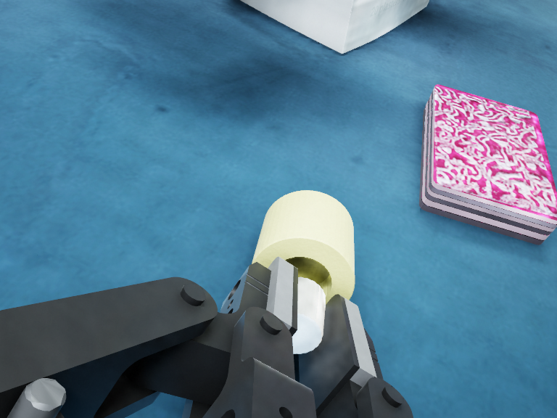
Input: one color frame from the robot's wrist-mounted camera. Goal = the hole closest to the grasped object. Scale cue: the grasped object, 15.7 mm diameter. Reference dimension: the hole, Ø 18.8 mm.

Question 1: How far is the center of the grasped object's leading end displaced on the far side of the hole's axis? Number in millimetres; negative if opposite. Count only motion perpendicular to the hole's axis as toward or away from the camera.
2.7
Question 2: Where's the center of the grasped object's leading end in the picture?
[299, 297]
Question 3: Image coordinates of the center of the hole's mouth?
[301, 282]
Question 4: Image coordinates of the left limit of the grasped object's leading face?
[274, 293]
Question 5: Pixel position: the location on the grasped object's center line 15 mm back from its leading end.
[294, 331]
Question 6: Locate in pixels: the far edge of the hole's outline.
[298, 305]
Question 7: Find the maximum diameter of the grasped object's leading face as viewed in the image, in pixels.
52 px
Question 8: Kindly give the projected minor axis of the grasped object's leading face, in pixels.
40 px
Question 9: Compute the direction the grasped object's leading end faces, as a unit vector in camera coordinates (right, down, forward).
[0.13, -0.48, 0.87]
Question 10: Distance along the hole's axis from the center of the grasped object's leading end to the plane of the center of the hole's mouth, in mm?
4.2 mm
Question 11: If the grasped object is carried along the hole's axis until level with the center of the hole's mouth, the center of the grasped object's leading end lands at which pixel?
[301, 288]
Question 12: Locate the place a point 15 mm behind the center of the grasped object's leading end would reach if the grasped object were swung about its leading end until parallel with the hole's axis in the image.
[295, 331]
